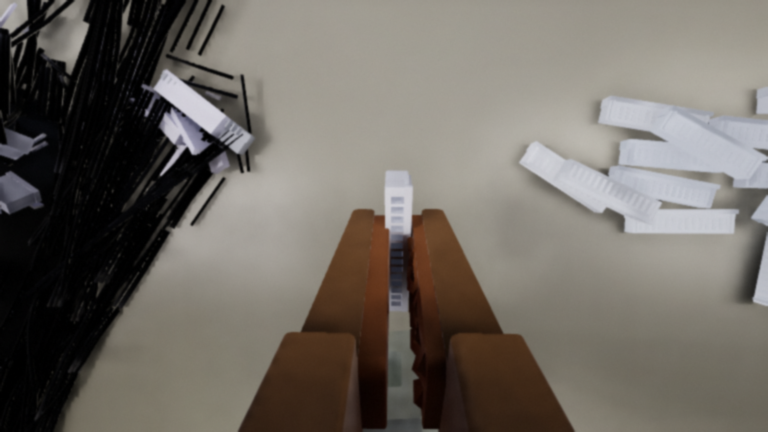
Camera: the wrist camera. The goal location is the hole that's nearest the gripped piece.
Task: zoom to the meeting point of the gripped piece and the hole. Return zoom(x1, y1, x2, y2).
zoom(280, 162, 550, 432)
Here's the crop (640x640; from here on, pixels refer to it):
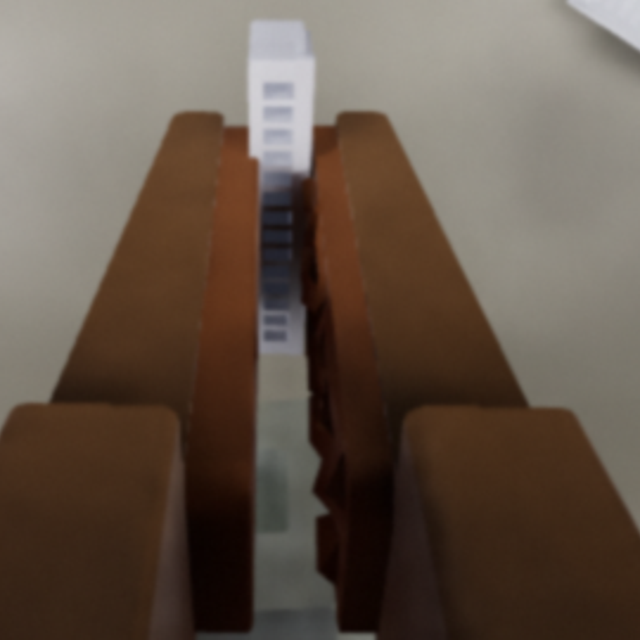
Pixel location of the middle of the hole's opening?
[245, 489]
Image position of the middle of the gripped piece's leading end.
[277, 324]
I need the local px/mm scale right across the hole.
9.8
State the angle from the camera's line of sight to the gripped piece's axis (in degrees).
42°
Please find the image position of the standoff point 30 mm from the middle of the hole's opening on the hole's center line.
[204, 218]
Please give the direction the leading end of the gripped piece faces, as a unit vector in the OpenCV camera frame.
[0.01, 0.83, 0.55]
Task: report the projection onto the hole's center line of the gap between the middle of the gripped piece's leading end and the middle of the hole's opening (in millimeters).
17.4 mm
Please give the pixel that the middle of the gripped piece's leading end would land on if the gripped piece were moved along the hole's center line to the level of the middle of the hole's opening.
[296, 471]
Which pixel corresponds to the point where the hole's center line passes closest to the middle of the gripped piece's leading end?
[222, 340]
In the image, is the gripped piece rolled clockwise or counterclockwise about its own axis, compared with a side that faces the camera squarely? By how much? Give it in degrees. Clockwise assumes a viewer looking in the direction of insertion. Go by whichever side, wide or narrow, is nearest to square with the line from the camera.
Counterclockwise, 1°
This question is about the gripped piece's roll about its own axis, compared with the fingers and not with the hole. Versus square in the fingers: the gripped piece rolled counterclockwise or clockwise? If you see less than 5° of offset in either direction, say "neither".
neither
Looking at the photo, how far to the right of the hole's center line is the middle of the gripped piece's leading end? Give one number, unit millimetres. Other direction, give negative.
5.4
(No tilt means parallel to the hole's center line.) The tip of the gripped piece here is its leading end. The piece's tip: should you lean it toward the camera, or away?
toward
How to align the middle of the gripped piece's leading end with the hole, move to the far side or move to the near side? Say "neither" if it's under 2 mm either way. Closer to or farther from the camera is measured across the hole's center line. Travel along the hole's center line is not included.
neither
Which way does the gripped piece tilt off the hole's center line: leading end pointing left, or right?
Left
